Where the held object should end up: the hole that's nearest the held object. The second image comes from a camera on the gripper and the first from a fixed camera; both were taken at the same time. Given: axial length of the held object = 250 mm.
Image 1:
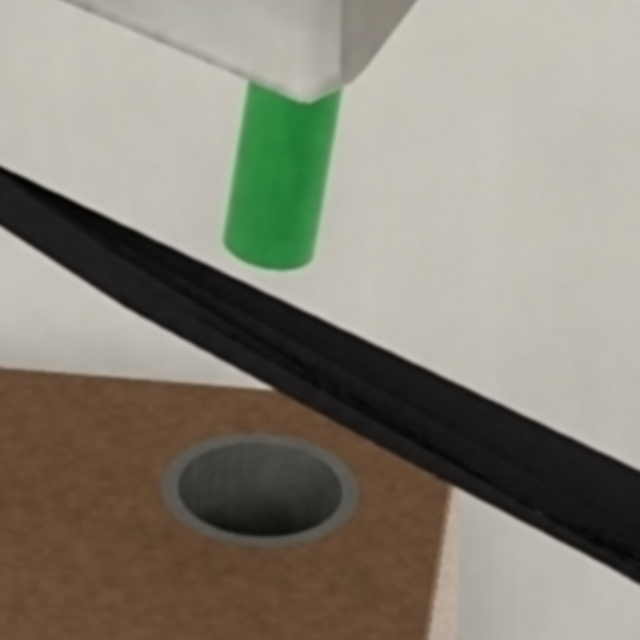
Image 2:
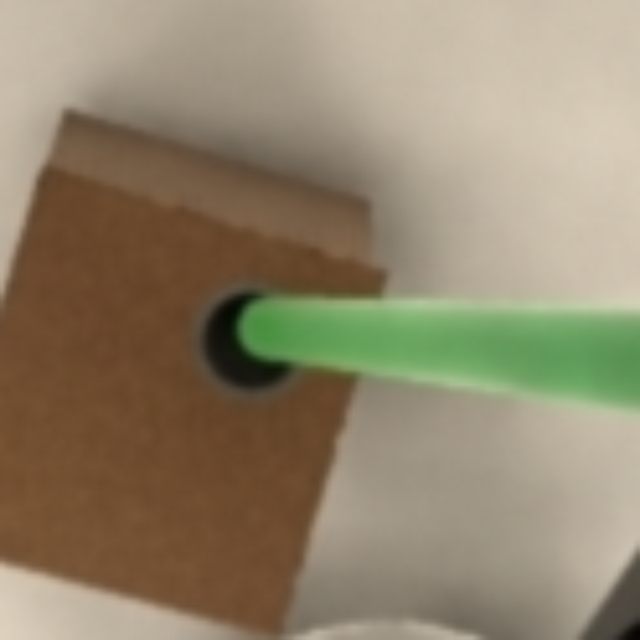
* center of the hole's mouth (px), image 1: [260, 489]
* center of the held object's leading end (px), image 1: [268, 243]
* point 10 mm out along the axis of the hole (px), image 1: [263, 387]
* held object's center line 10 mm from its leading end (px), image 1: [288, 138]
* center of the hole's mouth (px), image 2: [252, 341]
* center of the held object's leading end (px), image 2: [268, 328]
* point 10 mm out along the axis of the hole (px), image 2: [257, 343]
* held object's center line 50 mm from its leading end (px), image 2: [364, 337]
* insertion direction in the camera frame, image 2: [-0.16, -0.02, 0.99]
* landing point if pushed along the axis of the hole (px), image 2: [256, 325]
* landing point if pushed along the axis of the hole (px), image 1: [261, 473]
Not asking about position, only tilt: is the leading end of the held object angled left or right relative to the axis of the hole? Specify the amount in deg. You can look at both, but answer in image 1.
left, 8 degrees
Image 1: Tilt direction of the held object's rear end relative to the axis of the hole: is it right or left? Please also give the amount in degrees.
right, 8 degrees
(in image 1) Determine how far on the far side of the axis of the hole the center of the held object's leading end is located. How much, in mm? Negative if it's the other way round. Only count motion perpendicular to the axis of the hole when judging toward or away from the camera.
+2.3
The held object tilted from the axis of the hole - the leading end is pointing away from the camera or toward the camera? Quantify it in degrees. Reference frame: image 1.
toward, 1 degree
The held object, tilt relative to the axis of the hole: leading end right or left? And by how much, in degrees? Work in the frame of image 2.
left, 8 degrees
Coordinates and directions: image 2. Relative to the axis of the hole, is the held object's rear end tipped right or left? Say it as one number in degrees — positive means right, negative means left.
+8
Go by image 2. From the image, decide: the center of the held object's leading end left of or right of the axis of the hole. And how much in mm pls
right, 0.5 mm
